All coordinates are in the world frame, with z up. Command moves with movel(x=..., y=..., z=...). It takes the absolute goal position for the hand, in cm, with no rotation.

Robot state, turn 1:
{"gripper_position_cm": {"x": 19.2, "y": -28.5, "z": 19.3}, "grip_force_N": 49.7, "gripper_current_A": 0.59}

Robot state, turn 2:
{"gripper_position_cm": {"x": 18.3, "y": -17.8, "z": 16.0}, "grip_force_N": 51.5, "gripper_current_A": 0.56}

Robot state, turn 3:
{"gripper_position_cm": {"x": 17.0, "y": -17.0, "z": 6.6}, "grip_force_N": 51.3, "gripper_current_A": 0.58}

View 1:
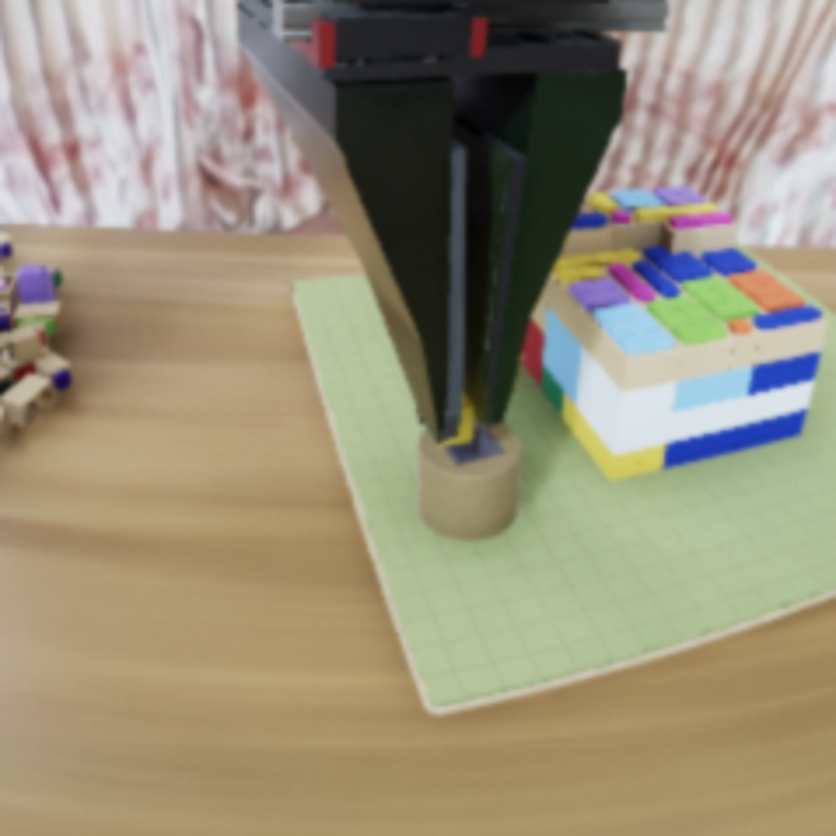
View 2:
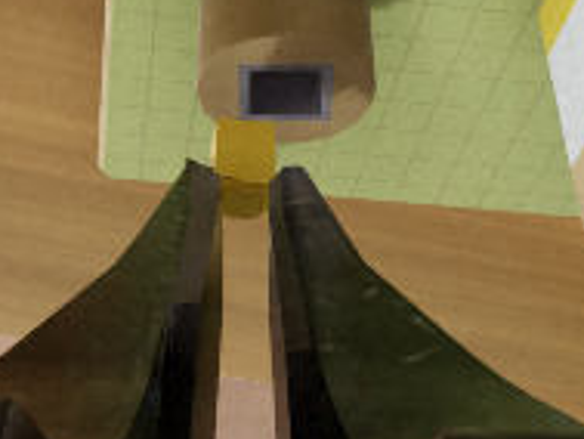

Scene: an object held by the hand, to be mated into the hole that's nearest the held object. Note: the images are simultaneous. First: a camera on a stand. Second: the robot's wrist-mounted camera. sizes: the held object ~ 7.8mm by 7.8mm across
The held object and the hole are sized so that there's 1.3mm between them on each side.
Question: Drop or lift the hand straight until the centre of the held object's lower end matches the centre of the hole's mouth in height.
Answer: movel(x=17.0, y=-17.0, z=6.0)

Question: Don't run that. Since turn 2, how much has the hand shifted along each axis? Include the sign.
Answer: {"x": -1.3, "y": 0.8, "z": -9.4}
